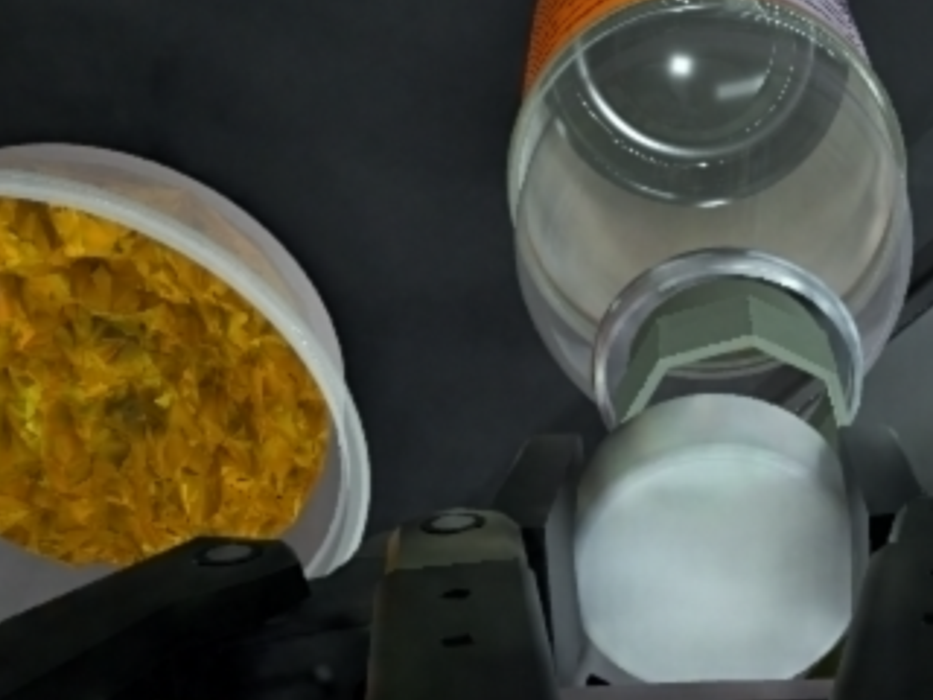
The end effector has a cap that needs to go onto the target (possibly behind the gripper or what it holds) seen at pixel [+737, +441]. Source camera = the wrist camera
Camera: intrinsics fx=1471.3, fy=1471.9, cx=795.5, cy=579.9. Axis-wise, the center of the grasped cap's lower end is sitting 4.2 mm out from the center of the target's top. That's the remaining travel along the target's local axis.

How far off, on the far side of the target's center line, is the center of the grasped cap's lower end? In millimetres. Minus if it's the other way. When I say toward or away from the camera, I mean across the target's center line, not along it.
8.5
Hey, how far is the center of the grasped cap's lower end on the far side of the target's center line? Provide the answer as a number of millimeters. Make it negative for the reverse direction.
8.5
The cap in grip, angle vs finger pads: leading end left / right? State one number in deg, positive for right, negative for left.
-1
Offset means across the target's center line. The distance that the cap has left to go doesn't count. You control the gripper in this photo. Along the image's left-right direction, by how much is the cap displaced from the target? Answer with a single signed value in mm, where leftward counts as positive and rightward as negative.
+3.7 mm
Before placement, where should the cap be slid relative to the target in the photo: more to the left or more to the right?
It should be slid more to the right.
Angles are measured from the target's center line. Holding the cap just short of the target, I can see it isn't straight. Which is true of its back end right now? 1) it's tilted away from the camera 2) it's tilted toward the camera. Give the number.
2
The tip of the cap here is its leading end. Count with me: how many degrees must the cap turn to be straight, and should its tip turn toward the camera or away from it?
5 degrees, toward the camera.
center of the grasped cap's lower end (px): [713, 521]
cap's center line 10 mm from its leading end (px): [716, 565]
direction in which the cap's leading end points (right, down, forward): [-0.08, -0.55, 0.83]
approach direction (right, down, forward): [-0.09, -0.62, 0.78]
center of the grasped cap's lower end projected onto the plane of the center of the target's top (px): [712, 501]
